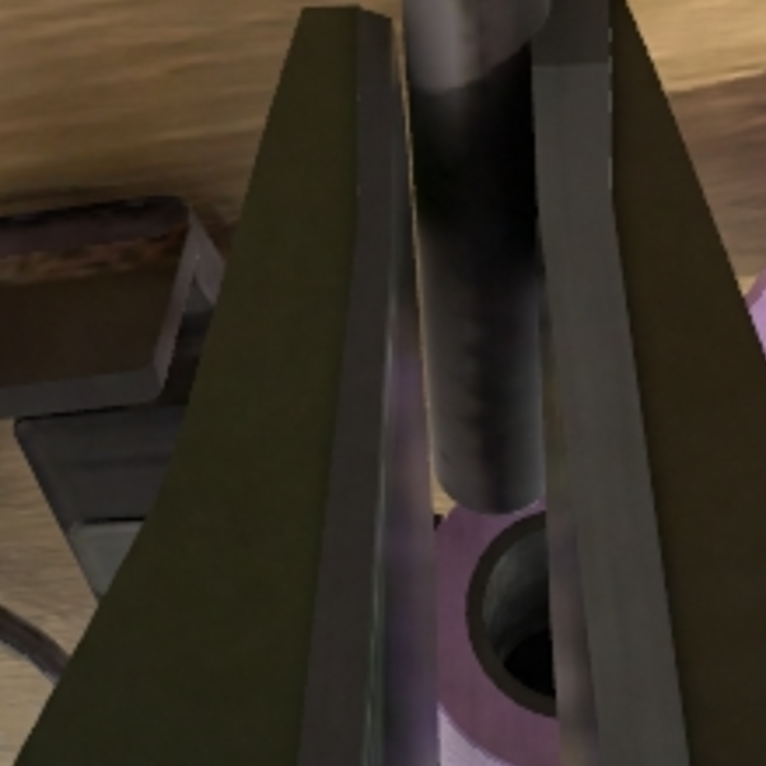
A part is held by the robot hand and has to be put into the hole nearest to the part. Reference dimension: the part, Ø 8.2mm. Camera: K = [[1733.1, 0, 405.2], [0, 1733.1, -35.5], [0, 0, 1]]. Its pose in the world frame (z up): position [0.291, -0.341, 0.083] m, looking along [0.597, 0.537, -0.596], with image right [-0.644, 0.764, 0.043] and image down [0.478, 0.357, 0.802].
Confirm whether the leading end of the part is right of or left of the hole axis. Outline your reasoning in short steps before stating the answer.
Leading end at (495, 467), hole at (568, 610)
Gap along the axis ≈ 14.6 mm
Pushed straight in, it lands at (500, 539)
Its miss has a component of 66.8 px left
Scale that way ≈ 14.04 px/mm
Offset = 66.8 / 14.04 = 4.8 mm
Answer: left
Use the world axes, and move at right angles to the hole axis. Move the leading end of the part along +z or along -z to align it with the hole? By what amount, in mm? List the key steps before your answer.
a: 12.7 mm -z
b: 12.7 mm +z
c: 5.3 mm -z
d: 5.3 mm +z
Move right ≈ 4.8 mm, along [-0.69, 0.72, 0.06]
Move farther from the camera ≈ -5.0 mm, along [-0.04, 0.05, -1.00]
z: 4.8 × 0.06 + -5.0 × -1.0 = 5.3 mm
Answer: d
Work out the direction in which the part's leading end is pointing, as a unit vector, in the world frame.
[0.72, 0.66, 0.21]
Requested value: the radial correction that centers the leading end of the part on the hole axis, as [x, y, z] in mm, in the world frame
[-3.1, 3.2, 5.3]
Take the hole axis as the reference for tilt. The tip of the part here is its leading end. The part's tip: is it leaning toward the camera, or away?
toward
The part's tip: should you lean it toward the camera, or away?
away
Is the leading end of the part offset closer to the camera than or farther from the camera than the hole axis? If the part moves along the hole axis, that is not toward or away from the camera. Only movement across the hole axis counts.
farther
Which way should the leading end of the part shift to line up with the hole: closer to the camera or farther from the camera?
closer
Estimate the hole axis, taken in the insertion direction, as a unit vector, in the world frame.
[0.72, 0.69, 0.00]
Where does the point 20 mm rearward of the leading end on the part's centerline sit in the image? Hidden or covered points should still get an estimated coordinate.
(488, 274)
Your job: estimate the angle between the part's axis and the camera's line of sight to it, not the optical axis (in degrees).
33
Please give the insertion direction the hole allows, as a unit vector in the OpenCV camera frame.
[0.07, 0.59, 0.80]
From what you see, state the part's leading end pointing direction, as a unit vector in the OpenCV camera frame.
[0.06, 0.75, 0.66]
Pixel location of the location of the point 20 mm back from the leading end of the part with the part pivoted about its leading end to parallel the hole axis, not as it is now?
(486, 339)
